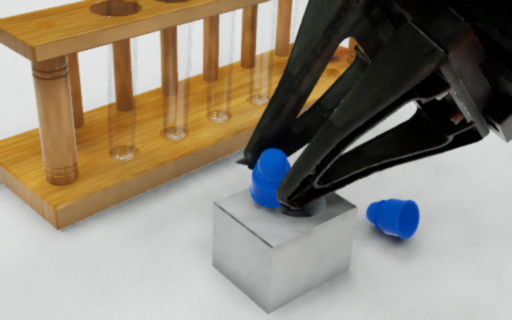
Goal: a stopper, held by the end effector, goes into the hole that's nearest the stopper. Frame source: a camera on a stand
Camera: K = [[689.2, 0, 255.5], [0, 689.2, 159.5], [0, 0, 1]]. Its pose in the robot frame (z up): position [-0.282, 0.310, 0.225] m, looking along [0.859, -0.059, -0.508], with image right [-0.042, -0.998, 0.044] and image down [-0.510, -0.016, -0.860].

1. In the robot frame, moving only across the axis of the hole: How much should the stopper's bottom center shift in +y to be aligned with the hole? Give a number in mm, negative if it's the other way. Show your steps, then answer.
Move right ≈ 10.2 mm, along [-0.12, -0.99, 0.00]
Move away from the camera ≈ 0.5 mm, along [0.99, -0.12, 0.00]
y: 10.2 × -0.99 + 0.5 × -0.12 = -10.2 mm
So: -10.2

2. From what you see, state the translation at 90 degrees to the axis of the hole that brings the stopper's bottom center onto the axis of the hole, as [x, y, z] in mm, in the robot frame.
[-0.8, -10.2, 0.0]

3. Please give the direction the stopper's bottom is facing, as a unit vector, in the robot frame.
[0.30, -0.04, -0.95]

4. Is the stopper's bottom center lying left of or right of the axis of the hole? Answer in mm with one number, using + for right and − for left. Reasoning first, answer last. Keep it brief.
Bottom at (271, 191), hole at (298, 201)
Gap along the axis ≈ 4.0 mm
Pushed straight in, it lands at (271, 199)
Its miss has a component of 26.8 px left
Scale that way ≈ 2.63 px/mm
Offset = 26.8 / 2.63 = 10.2 mm
So: -10.2

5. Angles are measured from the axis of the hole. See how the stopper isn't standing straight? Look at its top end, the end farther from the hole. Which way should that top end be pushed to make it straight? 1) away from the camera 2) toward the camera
1

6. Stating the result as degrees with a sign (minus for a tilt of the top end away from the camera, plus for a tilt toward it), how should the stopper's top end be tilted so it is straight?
-18°
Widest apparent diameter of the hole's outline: 56 px
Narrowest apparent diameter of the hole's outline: 31 px
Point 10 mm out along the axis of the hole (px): (300, 179)
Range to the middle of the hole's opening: 26.3 cm
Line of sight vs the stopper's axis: 39°
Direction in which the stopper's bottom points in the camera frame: [-0.01, 0.66, 0.75]
